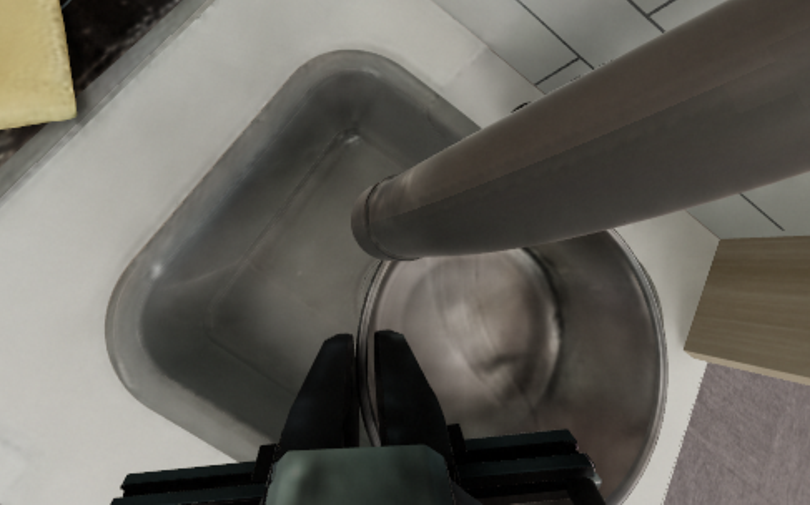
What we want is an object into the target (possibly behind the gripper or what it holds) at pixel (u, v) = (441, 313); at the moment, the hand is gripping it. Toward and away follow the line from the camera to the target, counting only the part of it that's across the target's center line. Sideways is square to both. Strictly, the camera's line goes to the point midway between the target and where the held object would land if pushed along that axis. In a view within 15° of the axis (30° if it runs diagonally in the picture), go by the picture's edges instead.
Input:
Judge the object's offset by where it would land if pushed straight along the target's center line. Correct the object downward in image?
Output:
No

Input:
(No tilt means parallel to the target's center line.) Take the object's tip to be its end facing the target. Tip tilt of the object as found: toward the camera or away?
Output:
As found, the tip is tilted 3° away from the camera.

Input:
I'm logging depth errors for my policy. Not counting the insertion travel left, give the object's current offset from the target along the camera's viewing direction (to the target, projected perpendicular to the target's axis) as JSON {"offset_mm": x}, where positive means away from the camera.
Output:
{"offset_mm": 9.6}

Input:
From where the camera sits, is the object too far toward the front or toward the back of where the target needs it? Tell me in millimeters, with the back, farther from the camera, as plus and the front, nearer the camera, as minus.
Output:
+9.6 mm

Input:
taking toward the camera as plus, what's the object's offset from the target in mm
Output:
-9.6 mm
